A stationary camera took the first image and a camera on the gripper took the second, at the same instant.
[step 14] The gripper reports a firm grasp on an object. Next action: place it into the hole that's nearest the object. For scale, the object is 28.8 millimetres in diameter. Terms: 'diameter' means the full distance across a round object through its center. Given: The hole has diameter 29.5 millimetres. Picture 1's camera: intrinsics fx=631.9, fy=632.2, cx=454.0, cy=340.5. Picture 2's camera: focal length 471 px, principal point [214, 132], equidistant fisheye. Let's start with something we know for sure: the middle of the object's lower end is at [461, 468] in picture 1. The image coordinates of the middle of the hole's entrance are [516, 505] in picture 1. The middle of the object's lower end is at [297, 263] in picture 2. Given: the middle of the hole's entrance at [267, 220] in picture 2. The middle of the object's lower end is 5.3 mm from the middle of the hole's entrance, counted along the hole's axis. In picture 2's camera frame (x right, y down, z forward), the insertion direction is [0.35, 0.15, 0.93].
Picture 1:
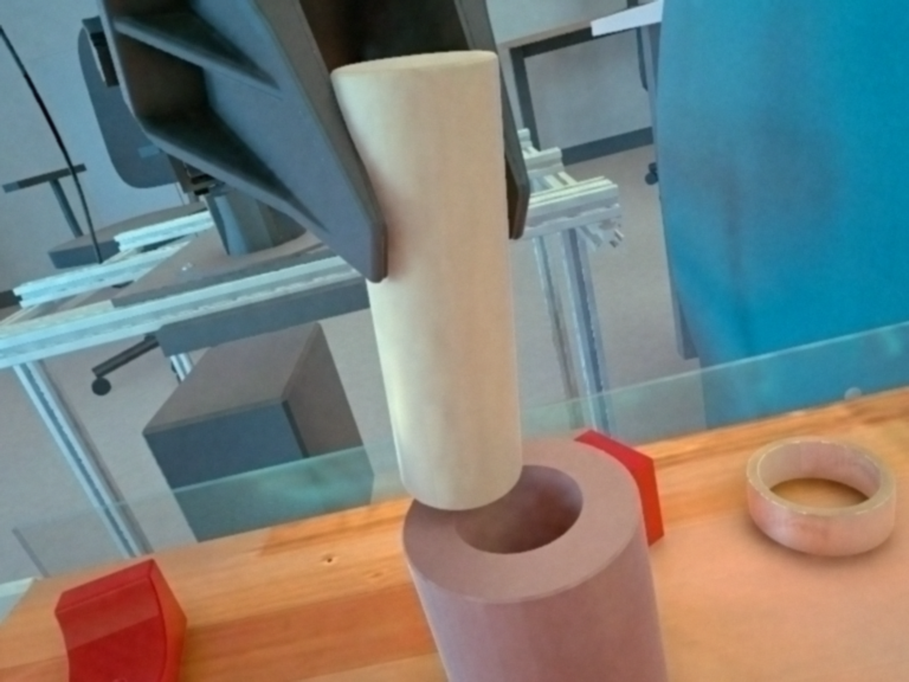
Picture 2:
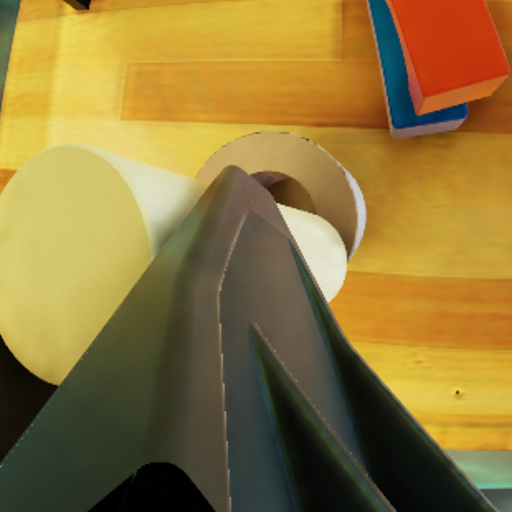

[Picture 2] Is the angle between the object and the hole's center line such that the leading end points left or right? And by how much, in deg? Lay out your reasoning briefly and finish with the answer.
Leading end at [297, 263]
50 mm back along its center line: [212, 266]
If it were straight, that would be at [246, 295]
The difference has a component of 34.8 px left
At about 5.31 px/mm, that's 34.8 / 5.31 = 6.6 mm
Its back end leans asin(6.6 / 50) = 8° that way, so its leading end points right
So: Right, 8°
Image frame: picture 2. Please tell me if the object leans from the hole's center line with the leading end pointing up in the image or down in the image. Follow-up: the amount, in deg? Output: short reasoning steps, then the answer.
Leading end at [297, 263]
50 mm back along its center line: [212, 266]
If it were straight, that would be at [246, 295]
The difference has a component of 26.6 px up in the image
At about 5.43 px/mm, that's 26.6 / 5.43 = 4.9 mm
Its back end leans asin(4.9 / 50) = 6° that way, so its leading end points down in the image
So: Down, 6°
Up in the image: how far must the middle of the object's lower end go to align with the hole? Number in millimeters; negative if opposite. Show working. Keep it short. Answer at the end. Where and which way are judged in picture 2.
Leading end at [297, 263], hole at [267, 220]
Gap along the axis ≈ 5.3 mm
Pushed straight in, it lands at [300, 261]
Its miss has a component of 40.2 px down in the image
Scale that way ≈ 3.4 px/mm
Offset = 40.2 / 3.4 = 11.8 mm
So: 11.8
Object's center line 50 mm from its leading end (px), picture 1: [438, 273]
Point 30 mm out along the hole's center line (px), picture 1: [487, 390]
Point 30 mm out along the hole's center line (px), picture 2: [236, 224]
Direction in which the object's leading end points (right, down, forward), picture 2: [0.46, 0.24, 0.85]
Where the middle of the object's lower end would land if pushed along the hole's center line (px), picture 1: [466, 486]
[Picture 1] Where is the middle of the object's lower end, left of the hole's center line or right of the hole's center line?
Left
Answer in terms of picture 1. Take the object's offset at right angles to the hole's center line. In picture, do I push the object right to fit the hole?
Yes
